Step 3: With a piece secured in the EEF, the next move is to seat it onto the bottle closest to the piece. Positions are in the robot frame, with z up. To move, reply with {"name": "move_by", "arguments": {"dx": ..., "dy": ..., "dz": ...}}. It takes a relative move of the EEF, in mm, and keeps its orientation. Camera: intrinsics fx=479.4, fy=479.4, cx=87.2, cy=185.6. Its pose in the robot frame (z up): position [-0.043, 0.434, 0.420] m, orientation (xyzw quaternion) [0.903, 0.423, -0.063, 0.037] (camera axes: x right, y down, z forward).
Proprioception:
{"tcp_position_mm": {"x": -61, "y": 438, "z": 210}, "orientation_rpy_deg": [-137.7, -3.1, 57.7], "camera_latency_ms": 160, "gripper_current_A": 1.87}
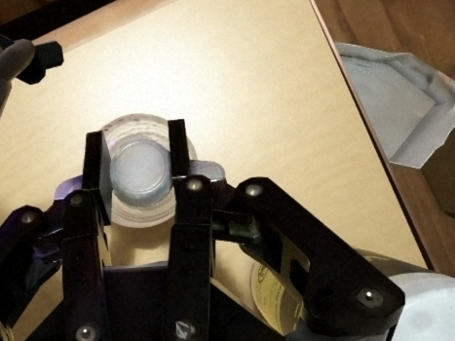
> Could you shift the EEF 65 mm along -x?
{"name": "move_by", "arguments": {"dx": -65, "dy": 0, "dz": 0}}
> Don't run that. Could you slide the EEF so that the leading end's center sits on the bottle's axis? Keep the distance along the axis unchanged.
{"name": "move_by", "arguments": {"dx": -5, "dy": -1, "dz": 0}}
